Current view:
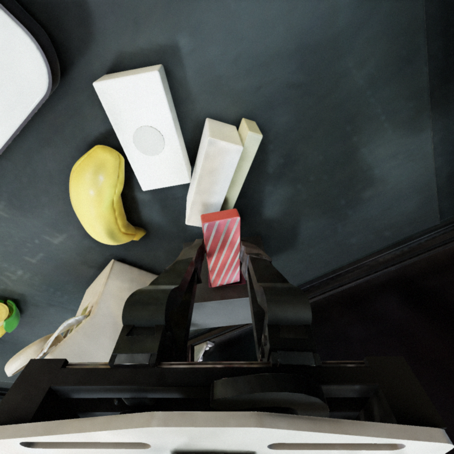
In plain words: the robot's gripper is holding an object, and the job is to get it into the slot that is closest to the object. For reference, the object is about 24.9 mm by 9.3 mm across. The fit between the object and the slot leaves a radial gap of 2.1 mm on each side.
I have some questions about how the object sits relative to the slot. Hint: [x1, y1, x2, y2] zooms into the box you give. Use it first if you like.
[170, 180, 290, 300]
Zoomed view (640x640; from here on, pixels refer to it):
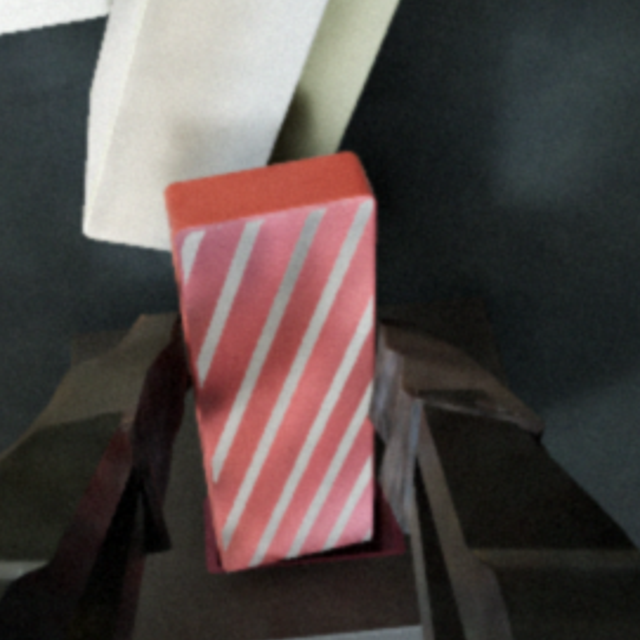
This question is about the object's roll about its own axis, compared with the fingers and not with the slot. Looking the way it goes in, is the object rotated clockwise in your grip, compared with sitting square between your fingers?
No
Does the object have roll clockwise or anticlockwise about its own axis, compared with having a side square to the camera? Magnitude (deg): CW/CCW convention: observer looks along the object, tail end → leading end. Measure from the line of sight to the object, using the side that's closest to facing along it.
Anticlockwise, 9 deg
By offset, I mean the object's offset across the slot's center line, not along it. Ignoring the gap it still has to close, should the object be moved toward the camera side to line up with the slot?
No
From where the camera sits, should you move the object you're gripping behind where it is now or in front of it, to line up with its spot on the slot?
Behind
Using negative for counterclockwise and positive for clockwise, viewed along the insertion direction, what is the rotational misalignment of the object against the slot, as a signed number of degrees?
-8°
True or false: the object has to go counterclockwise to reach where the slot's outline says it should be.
False.
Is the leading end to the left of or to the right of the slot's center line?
Left
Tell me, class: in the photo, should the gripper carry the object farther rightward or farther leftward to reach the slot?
It should carry it farther rightward.
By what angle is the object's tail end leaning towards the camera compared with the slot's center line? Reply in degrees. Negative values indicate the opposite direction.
1
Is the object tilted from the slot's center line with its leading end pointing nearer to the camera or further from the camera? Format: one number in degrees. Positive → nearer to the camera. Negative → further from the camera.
-1
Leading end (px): (293, 533)
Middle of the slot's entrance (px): (302, 524)
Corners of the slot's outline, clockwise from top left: (213, 499), (383, 483), (395, 550), (217, 568)
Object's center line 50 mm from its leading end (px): (278, 328)
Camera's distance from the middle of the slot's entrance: 21.0 cm
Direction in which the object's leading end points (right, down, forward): [0.03, 0.72, 0.70]
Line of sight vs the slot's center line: 35 deg
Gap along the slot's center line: 2 mm
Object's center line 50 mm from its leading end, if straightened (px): (280, 322)
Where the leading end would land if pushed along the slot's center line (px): (293, 541)
